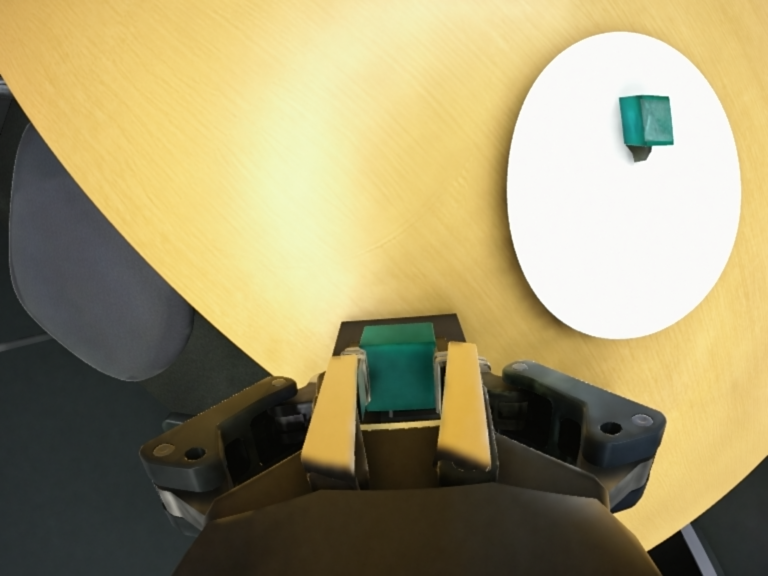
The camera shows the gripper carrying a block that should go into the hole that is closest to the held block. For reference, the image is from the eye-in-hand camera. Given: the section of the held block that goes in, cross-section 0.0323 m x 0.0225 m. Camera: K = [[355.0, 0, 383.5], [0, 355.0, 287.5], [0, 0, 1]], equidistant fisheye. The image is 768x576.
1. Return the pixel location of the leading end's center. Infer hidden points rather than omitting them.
[402, 397]
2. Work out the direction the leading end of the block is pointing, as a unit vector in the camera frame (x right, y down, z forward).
[0.09, 0.96, 0.27]
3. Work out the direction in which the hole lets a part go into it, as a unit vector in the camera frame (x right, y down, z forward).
[0.09, 0.92, 0.38]
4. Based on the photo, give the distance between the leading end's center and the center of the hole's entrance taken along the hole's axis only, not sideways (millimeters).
3.9
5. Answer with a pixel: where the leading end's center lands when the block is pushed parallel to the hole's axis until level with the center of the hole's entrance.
[402, 403]
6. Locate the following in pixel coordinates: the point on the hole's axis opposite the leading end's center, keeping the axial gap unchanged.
[422, 393]
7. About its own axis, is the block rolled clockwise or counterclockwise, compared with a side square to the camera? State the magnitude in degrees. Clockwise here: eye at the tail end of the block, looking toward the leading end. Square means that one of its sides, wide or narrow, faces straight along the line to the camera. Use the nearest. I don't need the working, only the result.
3° clockwise
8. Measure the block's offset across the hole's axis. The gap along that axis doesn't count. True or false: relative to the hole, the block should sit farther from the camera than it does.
True
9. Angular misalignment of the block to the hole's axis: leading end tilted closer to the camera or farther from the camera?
Closer
